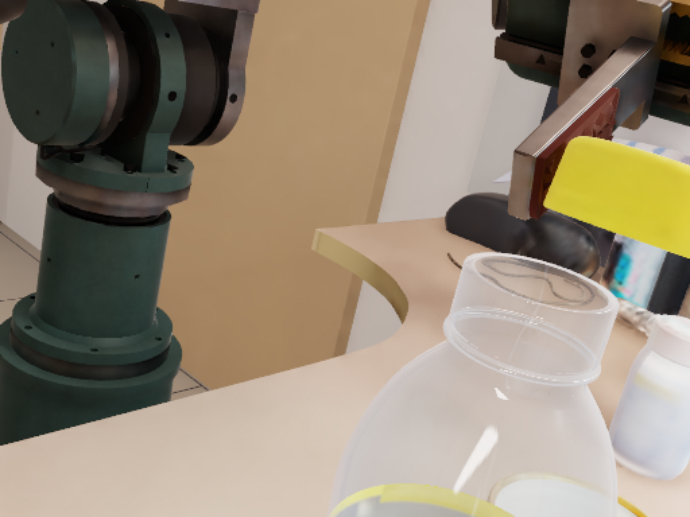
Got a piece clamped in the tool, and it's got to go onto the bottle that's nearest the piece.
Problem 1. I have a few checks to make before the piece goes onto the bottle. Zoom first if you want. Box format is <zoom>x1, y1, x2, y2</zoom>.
<zoom>290, 30, 690, 430</zoom>
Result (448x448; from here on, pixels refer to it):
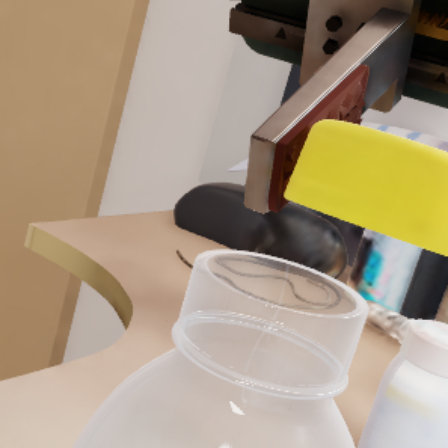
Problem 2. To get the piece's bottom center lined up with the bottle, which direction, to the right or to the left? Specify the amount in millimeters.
16 mm left
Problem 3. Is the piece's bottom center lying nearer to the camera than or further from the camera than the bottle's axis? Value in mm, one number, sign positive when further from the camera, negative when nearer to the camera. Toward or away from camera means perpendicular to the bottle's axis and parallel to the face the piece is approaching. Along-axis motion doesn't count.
-4
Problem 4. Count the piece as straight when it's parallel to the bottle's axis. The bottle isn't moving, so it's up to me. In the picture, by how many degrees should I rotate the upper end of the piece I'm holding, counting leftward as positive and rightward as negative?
3°
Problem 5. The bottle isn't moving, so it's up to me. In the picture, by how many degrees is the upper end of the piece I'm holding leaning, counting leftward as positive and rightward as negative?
-3°
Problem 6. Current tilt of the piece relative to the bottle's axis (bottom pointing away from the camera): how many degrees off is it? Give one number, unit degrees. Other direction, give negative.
-11
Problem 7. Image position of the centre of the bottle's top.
[281, 282]
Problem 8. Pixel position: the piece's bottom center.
[381, 232]
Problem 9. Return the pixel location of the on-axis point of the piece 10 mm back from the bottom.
[400, 183]
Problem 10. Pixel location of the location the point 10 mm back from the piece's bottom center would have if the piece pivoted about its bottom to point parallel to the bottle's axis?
[397, 183]
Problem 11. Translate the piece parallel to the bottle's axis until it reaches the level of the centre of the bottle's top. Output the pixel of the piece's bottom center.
[354, 310]
